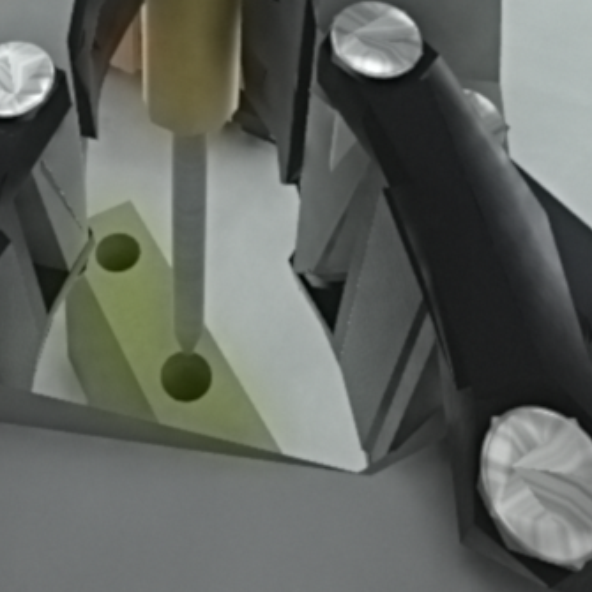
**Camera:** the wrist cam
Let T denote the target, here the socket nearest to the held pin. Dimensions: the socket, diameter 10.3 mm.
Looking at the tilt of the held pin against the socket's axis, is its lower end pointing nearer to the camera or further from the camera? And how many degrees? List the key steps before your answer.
Lower end at (187, 351)
50 mm back along its center line: (189, 150)
If it were straight, that would be at (194, 154)
The difference has a component of 3.9 px further from the camera
At about 4.68 px/mm, that's 3.9 / 4.68 = 0.8 mm
Its back end leans asin(0.8 / 50) = 1° that way, so its lower end points nearer to the camera
Answer: Nearer, 1°
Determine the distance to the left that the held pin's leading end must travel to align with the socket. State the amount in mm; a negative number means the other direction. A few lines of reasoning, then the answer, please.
Lower end at (187, 351), socket at (186, 376)
Gap along the axis ≈ 13.2 mm
Pushed straight in, it lands at (186, 395)
Its miss has a component of 0.7 px to the right
Scale that way ≈ 5.11 px/mm
Offset = 0.7 / 5.11 = 0.1 mm
Answer: +0.1
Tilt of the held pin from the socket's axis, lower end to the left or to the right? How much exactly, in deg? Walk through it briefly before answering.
Lower end at (187, 351)
50 mm back along its center line: (189, 150)
If it were straight, that would be at (194, 154)
The difference has a component of 5.0 px to the left
At about 6.09 px/mm, that's 5.0 / 6.09 = 0.8 mm
Its back end leans asin(0.8 / 50) = 1° that way, so its lower end points to the right
Answer: Right, 1°
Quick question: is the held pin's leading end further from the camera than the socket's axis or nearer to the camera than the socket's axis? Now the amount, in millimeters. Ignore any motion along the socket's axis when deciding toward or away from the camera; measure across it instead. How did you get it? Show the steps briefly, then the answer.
Lower end at (187, 351), socket at (186, 376)
Gap along the axis ≈ 13.2 mm
Pushed straight in, it lands at (186, 395)
Its miss has a component of 19.1 px nearer to the camera
Scale that way ≈ 5.11 px/mm
Offset = 19.1 / 5.11 = 3.7 mm
Answer: Nearer, 3.7 mm
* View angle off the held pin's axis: 35°
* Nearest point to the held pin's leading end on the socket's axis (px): (187, 332)
